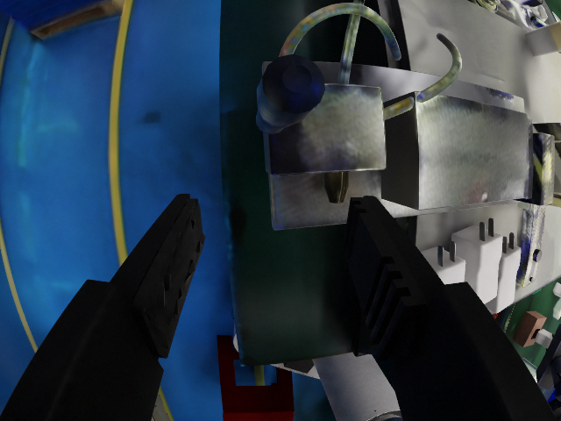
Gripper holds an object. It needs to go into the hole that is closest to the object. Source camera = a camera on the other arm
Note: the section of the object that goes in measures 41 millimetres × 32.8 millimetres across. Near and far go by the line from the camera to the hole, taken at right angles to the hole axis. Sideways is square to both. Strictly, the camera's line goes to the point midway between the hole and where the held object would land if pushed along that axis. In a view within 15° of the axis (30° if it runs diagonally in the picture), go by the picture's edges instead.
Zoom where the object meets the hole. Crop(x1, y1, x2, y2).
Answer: crop(461, 290, 561, 390)
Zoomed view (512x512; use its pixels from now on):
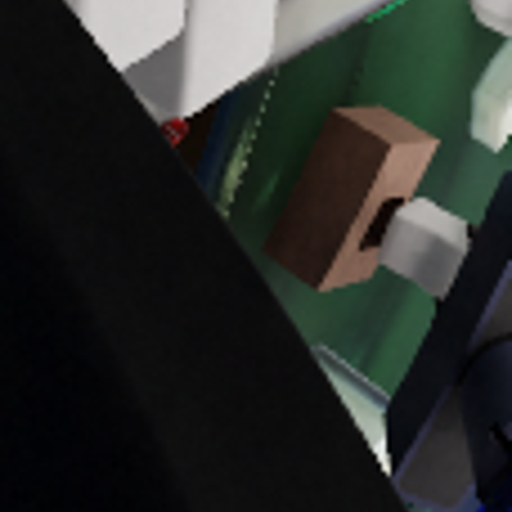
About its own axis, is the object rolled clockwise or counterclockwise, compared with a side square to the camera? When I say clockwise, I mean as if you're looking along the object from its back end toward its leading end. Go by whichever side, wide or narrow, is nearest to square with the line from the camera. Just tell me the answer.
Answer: Counterclockwise
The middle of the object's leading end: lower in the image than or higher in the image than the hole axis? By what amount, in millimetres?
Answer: Unclear from this view: probably between 9 mm higher and 2 mm lower. I'd look again from closer, or from another side.
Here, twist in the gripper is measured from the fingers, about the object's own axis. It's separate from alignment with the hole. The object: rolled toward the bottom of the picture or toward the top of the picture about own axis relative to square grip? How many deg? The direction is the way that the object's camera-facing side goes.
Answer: Can't tell exactly from this view: somewhere between 0° and 29° down. I'd look again from closer, or from another side.
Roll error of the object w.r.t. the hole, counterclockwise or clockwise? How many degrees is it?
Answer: Unclear from this view: somewhere between 3° counterclockwise and 33° counterclockwise. I'd look again from closer, or from another side.
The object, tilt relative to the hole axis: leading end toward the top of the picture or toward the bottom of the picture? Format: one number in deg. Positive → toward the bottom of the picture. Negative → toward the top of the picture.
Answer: 3
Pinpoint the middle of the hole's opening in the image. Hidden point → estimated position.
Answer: (381, 223)
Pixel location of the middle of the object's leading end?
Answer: (396, 227)
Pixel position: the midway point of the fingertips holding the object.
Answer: (461, 263)
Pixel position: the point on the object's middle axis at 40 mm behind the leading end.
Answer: (446, 255)
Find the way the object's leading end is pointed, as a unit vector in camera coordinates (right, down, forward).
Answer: [-0.18, -0.15, 0.97]
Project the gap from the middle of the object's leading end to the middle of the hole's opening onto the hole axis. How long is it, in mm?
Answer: Hard to tell from this far: roughly 0 to 75 mm. A closer look would help.
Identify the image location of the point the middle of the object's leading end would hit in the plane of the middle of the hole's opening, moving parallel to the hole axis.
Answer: (385, 220)
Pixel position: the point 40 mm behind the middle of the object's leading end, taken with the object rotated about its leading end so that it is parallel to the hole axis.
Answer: (444, 258)
